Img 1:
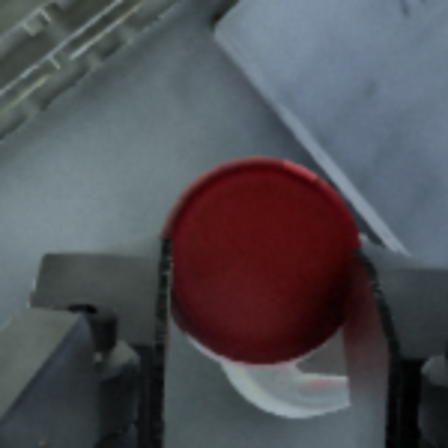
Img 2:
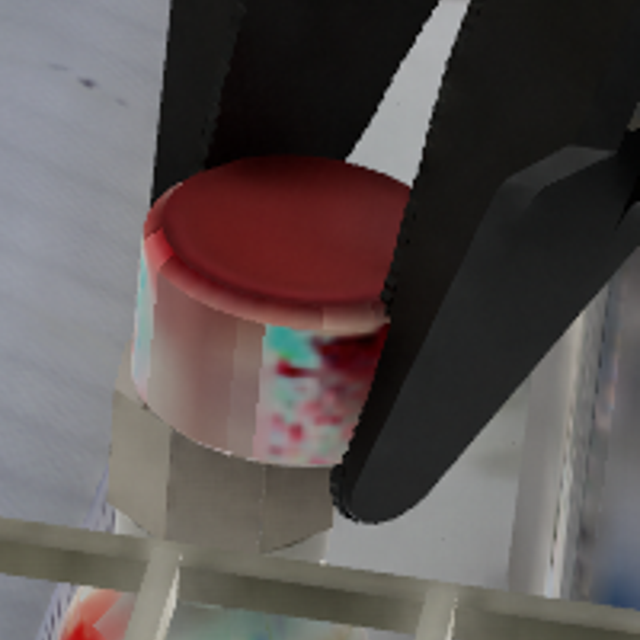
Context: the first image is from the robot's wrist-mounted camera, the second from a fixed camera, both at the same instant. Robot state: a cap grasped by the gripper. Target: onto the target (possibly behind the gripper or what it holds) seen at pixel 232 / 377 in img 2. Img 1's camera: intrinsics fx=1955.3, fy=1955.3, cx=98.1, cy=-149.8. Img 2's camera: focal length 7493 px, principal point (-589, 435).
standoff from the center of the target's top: 5.1 mm
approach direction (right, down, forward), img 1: [0.01, 0.30, 0.95]
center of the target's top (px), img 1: (333, 302)
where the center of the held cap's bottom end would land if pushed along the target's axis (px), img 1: (254, 273)
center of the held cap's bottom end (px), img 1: (256, 269)
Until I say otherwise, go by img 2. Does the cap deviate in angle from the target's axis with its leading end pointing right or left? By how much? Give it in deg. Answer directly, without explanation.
left, 1 deg
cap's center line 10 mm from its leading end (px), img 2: (302, 265)
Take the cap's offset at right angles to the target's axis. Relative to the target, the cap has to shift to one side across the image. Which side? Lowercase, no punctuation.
left
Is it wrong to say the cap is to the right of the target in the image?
No
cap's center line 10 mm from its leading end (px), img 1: (259, 261)
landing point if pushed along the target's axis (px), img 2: (285, 444)
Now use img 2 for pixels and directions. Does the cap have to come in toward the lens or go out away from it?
out
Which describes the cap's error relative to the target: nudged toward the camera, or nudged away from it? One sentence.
It's nudged toward the camera.
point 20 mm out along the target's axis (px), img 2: (249, 137)
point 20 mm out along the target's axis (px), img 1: (352, 287)
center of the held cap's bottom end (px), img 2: (289, 384)
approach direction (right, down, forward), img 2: [0.00, 0.86, 0.52]
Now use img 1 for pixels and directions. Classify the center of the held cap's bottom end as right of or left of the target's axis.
left
